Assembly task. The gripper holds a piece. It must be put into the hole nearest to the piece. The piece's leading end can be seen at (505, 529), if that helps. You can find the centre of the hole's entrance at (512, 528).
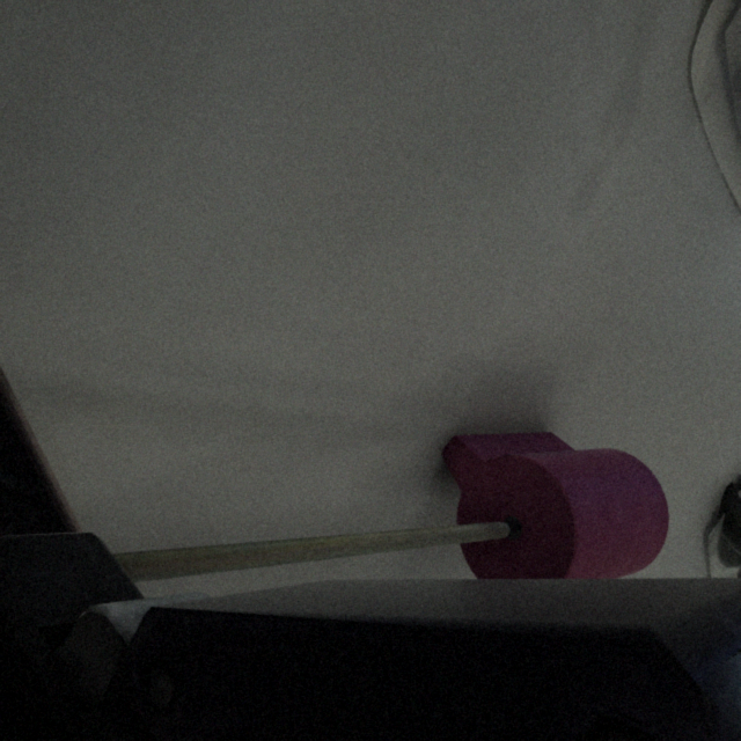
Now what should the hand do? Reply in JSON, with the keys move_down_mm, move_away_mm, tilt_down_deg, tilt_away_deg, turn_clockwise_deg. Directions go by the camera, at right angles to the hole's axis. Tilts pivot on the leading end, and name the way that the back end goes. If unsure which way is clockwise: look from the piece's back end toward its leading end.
{"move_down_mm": -0.1, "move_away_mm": -1.8, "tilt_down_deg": 2, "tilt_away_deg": 5, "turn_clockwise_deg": 0}
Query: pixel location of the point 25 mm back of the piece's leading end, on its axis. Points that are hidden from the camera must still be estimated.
(452, 534)
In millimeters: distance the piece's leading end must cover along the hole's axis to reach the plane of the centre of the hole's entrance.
1 mm
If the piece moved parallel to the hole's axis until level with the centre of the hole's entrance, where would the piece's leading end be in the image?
(507, 529)
